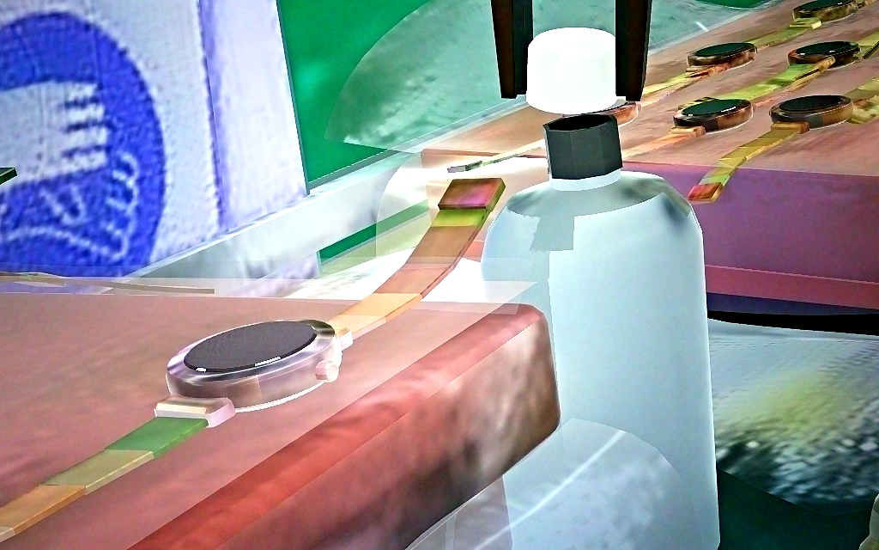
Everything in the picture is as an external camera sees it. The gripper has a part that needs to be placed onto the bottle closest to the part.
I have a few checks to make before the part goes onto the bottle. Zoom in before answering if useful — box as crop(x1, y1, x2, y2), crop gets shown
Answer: crop(490, 10, 660, 180)
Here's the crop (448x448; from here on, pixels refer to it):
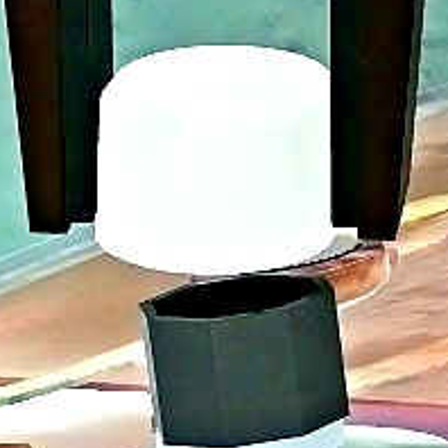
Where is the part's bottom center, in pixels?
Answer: x=215, y=231
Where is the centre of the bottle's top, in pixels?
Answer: x=234, y=296
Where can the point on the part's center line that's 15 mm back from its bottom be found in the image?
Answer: x=214, y=108
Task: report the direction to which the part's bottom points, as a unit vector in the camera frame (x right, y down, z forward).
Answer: [0.03, 0.90, 0.44]
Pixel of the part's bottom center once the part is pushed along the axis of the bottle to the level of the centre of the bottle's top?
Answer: x=222, y=290
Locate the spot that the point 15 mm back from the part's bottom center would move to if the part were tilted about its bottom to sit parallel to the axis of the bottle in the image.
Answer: x=198, y=104
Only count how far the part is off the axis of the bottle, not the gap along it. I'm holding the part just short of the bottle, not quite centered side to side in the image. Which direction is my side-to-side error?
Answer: Leftward.
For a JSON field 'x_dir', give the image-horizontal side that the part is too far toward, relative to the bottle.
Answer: left
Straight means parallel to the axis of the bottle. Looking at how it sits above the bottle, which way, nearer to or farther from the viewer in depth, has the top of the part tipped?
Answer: Toward the viewer
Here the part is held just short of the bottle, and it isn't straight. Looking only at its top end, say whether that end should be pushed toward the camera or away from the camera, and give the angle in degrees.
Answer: Away from the camera, 8.9°
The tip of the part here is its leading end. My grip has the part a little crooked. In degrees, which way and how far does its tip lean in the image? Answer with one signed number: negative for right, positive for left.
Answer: 7.1°
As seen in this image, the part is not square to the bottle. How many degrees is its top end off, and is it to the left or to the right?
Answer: 7.1 degrees, to the right
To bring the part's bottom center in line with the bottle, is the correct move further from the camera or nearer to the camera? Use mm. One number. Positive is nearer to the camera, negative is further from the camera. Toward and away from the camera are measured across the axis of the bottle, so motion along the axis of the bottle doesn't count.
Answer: 4.3
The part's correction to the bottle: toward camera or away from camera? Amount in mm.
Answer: Toward camera, 4.3 mm.
